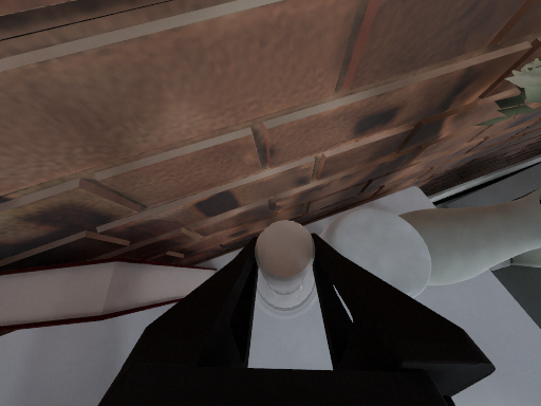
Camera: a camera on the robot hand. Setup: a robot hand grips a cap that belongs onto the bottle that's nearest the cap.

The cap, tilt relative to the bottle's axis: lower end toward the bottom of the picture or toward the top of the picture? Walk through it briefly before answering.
Lower end at (284, 260)
20 mm back along its center line: (284, 251)
If it were straight, that would be at (284, 257)
The difference has a component of 5.8 px toward the top of the picture
At about 1.67 px/mm, that's 5.8 / 1.67 = 3.5 mm
Its upper end leans asin(3.5 / 20) = 10° that way, so its lower end points toward the bottom of the picture
Final answer: down
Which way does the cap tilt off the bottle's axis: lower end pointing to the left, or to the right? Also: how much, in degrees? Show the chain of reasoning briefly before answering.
Lower end at (284, 260)
20 mm back along its center line: (284, 251)
If it were straight, that would be at (284, 257)
The difference has a component of 0.4 px to the right
At about 1.61 px/mm, that's 0.4 / 1.61 = 0.2 mm
Its upper end leans asin(0.2 / 20) = 1° that way, so its lower end points to the left
Final answer: 1° left
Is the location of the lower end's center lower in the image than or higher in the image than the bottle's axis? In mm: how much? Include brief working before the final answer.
Lower end at (284, 260), bottle at (284, 269)
Gap along the axis ≈ 8.4 mm
Pushed straight on, it lands at (284, 261)
Its miss has a component of 8.3 px toward the top of the picture
Scale that way ≈ 1.39 px/mm
Offset = 8.3 / 1.39 = 6.0 mm
Final answer: 6.0 mm higher
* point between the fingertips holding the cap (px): (284, 242)
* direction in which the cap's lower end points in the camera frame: [0.06, 0.56, 0.82]
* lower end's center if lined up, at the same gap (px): (284, 269)
